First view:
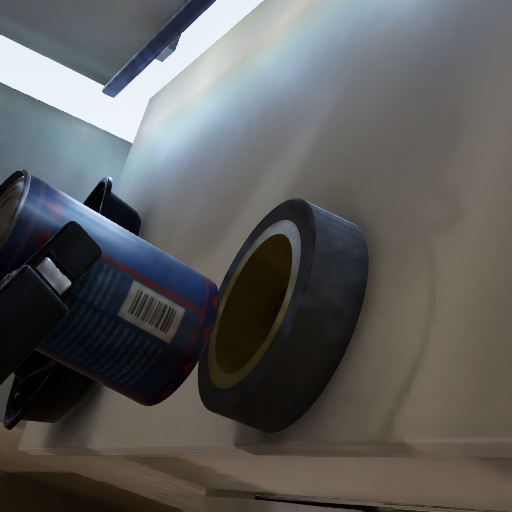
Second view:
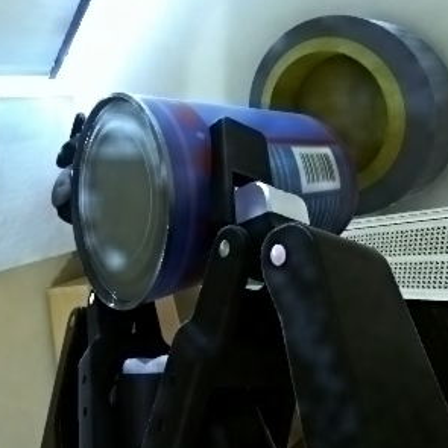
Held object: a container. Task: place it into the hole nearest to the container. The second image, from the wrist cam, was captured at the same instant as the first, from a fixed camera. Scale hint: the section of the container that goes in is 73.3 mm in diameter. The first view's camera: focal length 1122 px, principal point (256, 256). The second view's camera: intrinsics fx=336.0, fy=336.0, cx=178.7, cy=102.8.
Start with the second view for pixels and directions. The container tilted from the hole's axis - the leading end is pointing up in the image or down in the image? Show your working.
Leading end at (292, 178)
50 mm back along its center line: (230, 183)
If it were straight, that would be at (225, 194)
The difference has a component of 11.0 px up in the image
At about 2.16 px/mm, that's 11.0 / 2.16 = 5.1 mm
Its back end leans asin(5.1 / 50) = 6° that way, so its leading end points down in the image
Answer: Down

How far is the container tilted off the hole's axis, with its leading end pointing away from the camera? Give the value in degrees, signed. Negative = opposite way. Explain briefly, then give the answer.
If it were straight, the container would be seen about 40° from end-on
It's seen about 34° from end-on
Its back end leans 40 - 34 = 6° towards the camera, so its leading end points away from the camera
Answer: 6
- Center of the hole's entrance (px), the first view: (252, 303)
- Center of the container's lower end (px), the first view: (177, 342)
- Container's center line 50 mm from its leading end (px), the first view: (96, 297)
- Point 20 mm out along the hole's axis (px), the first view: (219, 288)
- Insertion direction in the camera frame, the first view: [0.86, 0.39, 0.34]
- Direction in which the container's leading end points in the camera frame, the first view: [0.78, 0.48, 0.41]
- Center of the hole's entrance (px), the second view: (319, 115)
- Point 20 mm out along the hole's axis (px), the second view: (298, 117)
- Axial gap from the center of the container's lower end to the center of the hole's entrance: 28.3 mm
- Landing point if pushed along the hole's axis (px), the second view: (322, 171)
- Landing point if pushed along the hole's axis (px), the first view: (224, 361)
